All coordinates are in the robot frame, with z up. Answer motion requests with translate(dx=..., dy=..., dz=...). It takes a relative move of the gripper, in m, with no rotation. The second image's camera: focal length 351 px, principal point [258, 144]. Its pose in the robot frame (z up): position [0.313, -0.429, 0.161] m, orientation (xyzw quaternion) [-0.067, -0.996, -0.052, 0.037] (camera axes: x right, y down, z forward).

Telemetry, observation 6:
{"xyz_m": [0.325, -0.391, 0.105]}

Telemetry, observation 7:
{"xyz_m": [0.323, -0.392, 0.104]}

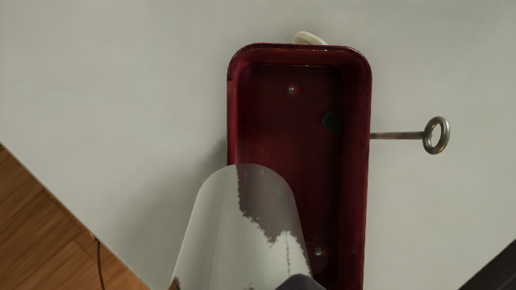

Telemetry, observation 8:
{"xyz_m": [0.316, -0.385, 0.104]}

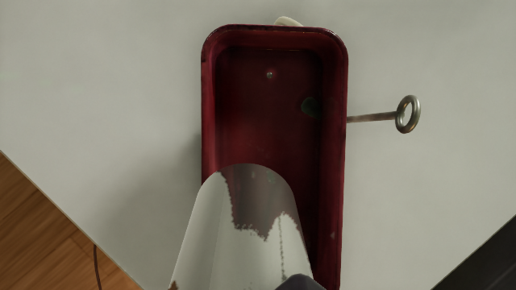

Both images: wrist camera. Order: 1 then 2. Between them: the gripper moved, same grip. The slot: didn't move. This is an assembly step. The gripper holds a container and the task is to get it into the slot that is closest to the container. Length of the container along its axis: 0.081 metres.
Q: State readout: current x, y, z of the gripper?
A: [0.316, -0.385, 0.104]
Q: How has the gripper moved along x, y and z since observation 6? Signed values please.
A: [-0.009, 0.006, -0.001]
